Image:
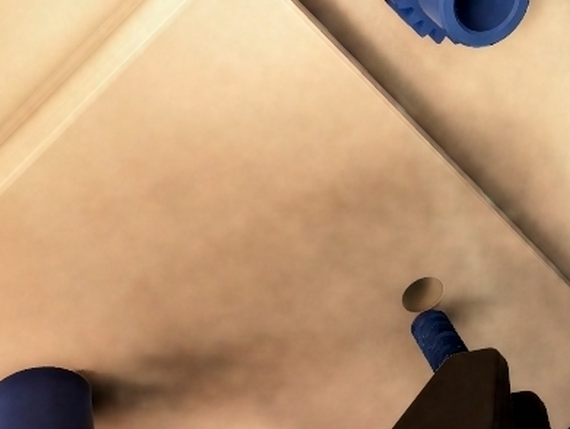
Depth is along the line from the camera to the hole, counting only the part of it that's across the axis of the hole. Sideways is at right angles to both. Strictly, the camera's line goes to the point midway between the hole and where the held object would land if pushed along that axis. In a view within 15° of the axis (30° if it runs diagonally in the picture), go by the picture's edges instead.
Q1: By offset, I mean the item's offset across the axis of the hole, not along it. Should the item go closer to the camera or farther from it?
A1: Closer
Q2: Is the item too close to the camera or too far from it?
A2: Too far
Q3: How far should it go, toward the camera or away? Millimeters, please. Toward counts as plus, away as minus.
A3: +6.3 mm
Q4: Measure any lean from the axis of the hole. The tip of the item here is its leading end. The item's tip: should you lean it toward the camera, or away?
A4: toward
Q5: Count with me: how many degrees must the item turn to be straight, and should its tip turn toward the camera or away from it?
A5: 7 degrees, toward the camera.
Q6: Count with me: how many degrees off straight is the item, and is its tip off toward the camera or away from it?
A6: 7 degrees, away from the camera.
